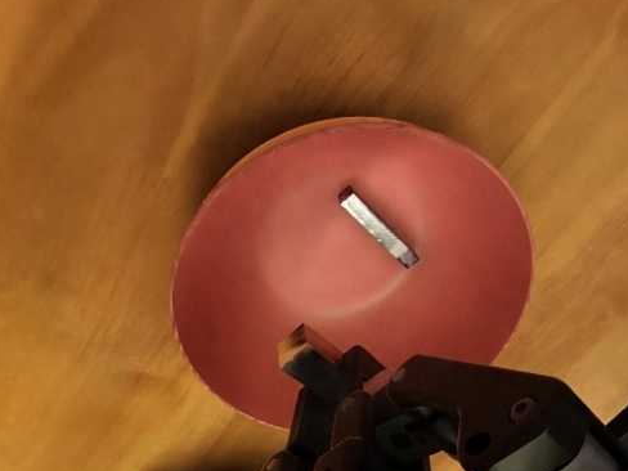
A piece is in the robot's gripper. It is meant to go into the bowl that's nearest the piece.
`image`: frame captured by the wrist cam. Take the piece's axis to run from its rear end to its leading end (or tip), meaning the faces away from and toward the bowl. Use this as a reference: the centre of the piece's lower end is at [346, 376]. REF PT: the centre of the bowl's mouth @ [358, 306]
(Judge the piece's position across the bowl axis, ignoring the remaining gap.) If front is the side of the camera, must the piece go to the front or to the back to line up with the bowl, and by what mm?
To the back, 15.9 mm.
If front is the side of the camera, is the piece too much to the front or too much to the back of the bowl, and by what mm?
Too much to the front, 15.9 mm.
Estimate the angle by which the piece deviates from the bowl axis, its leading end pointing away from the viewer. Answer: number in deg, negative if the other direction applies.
0
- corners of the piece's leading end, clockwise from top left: [276, 345], [303, 321], [410, 404], [384, 423]
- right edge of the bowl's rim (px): [532, 252]
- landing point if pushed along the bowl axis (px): [323, 287]
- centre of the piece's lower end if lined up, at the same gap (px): [389, 395]
